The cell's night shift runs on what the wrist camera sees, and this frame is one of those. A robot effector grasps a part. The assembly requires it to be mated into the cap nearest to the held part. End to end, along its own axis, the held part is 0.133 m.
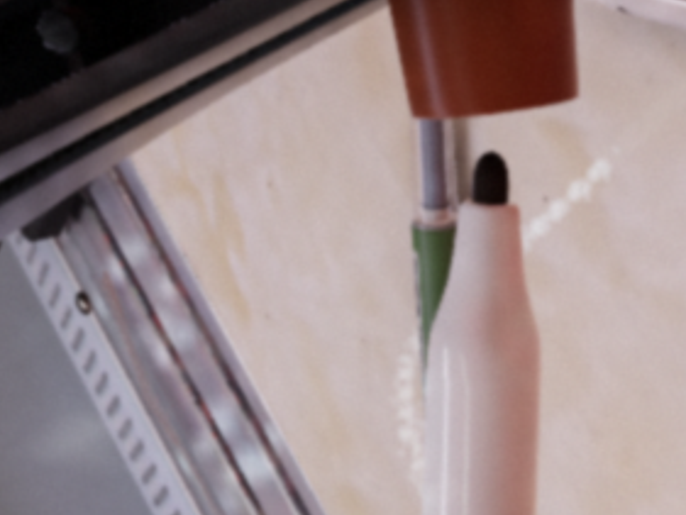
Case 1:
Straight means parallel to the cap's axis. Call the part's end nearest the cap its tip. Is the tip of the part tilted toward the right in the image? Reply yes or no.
yes

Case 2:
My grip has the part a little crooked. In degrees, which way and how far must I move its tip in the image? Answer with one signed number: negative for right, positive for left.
10°

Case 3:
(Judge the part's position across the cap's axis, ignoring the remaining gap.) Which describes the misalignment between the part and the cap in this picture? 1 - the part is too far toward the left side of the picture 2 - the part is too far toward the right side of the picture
1

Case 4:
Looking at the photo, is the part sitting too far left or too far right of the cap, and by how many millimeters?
Too far left, 0.6 mm

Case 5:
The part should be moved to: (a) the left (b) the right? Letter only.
b
